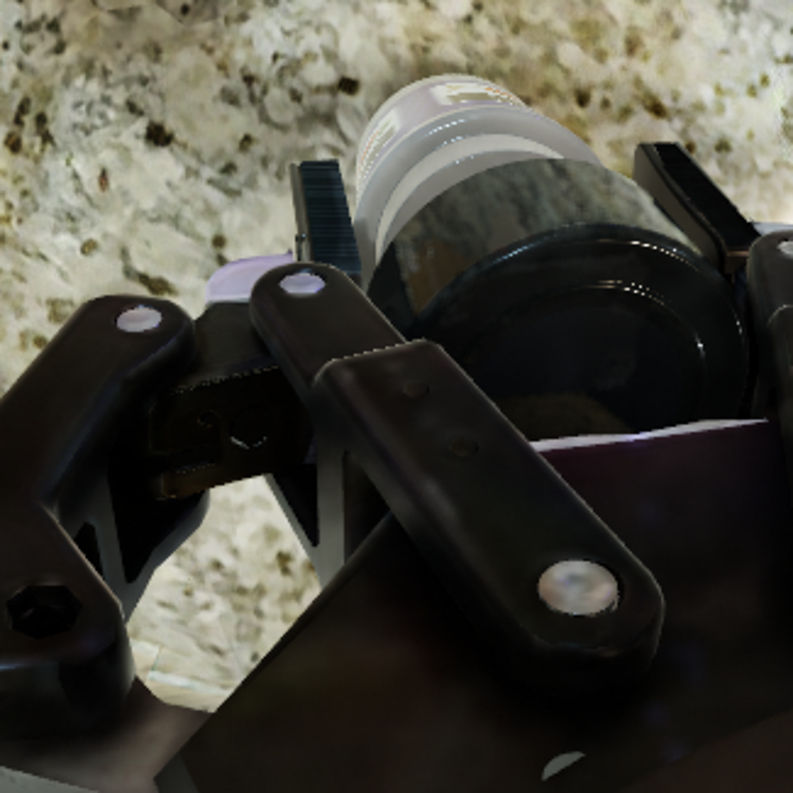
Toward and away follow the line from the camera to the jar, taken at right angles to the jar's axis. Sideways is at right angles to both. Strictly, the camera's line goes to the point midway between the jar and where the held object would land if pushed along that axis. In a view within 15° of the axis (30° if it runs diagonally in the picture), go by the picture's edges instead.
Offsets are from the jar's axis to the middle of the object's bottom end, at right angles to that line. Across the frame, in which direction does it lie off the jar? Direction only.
right
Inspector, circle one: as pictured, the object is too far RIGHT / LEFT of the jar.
Right
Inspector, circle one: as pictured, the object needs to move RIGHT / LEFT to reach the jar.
Left
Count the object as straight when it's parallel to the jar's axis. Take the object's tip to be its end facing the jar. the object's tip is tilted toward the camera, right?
yes
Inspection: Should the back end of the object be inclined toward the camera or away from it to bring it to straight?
The back end should be inclined 14° toward the camera.
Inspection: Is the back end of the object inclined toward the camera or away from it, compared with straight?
The back end is inclined 14° away from the camera.
